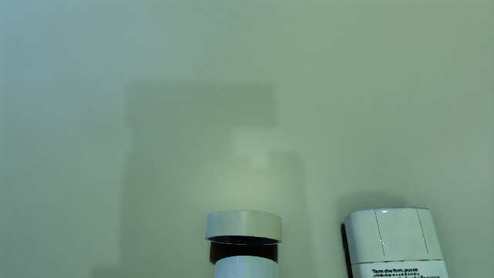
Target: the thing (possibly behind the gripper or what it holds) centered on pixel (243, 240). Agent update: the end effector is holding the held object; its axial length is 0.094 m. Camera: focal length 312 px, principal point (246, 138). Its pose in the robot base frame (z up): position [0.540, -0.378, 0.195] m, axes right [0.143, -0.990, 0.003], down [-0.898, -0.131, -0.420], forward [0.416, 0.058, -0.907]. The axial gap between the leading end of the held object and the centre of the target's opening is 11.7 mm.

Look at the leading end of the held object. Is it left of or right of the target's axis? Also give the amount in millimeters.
2 mm right
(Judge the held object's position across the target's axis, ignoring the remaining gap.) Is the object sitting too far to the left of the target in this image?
No
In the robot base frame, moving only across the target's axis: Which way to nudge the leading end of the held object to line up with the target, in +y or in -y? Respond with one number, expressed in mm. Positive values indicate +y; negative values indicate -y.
2
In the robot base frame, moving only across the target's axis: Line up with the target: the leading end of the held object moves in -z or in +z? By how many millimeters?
Hard to tell from this view: somewhere between 5 mm -z and 14 mm +z. A closer look or another angle would help.
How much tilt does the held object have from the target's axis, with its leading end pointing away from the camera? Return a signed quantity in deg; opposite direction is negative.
13
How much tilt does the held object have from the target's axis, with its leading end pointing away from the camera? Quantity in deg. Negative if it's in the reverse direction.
13
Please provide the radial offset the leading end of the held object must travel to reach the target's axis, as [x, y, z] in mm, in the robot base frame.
[-0.2, 2.1, 1.5]
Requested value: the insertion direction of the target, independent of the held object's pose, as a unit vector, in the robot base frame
[0.99, 0.10, 0.01]
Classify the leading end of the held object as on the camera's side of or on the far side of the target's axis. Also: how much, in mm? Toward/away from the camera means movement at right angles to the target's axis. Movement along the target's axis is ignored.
Unclear from this view: probably between 14 mm to the camera's side and 5 mm to the far side. A closer look or another angle would help.
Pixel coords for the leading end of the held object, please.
(246, 265)
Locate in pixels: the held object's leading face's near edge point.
(247, 255)
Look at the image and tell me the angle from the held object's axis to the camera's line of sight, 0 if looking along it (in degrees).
74
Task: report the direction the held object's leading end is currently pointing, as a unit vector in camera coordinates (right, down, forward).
[0.02, -0.79, 0.61]
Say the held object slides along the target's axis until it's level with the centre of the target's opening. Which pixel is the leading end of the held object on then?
(247, 241)
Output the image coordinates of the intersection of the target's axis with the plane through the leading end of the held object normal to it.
(242, 265)
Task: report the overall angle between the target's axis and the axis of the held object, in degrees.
13
